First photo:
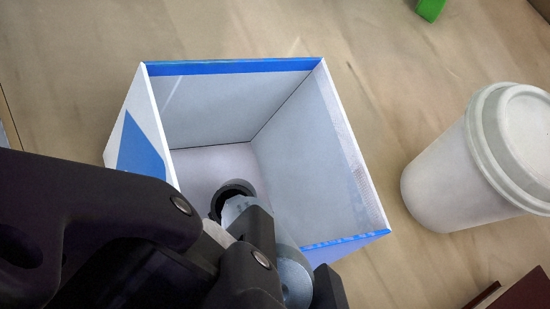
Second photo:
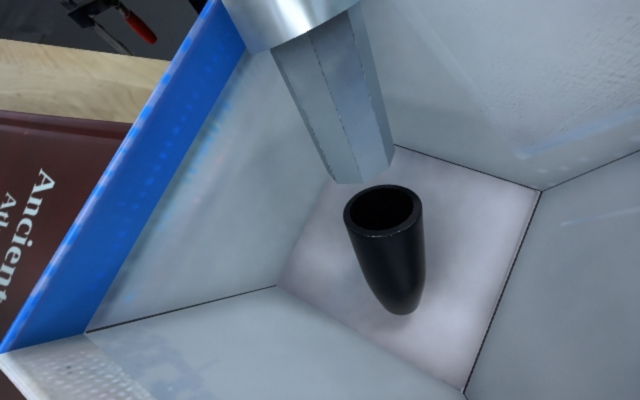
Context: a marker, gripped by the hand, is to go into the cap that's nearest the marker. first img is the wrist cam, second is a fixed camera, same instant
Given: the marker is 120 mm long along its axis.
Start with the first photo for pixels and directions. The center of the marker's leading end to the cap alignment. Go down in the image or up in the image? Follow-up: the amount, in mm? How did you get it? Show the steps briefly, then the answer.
Leading end at [239, 212], cap at [233, 207]
Gap along the axis ≈ 17.8 mm
Pushed straight in, it lands at [241, 206]
Its miss has a component of 0.9 px up in the image
Scale that way ≈ 2.08 px/mm
Offset = 0.9 / 2.08 = 0.4 mm
Final answer: Down, 0.4 mm
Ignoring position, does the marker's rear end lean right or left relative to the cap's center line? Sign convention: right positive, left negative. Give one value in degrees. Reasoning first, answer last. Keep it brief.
Leading end at [239, 212]
10 mm back along its center line: [240, 216]
If it were straight, that would be at [238, 216]
The difference has a component of 2.7 px right
At about 2.34 px/mm, that's 2.7 / 2.34 = 1.2 mm
Its rear end leans asin(1.2 / 10) = 7° that way, so its leading end points left
Final answer: 7
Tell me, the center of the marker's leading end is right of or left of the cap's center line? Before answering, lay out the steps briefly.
Leading end at [239, 212], cap at [233, 207]
Gap along the axis ≈ 17.8 mm
Pushed straight in, it lands at [241, 206]
Its miss has a component of 7.8 px right
Scale that way ≈ 2.1 px/mm
Offset = 7.8 / 2.1 = 3.7 mm
Final answer: Right
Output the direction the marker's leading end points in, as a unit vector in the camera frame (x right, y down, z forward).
[-0.13, -0.07, 0.99]
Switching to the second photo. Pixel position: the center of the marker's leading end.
[360, 161]
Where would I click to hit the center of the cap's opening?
[380, 207]
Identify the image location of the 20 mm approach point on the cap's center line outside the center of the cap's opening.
[366, 145]
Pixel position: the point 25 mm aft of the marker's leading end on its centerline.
[319, 49]
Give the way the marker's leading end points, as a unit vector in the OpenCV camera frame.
[0.38, 0.69, 0.62]
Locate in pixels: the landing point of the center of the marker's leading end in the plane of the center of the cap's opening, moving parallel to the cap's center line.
[373, 215]
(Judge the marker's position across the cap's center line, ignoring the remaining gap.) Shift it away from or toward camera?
Away
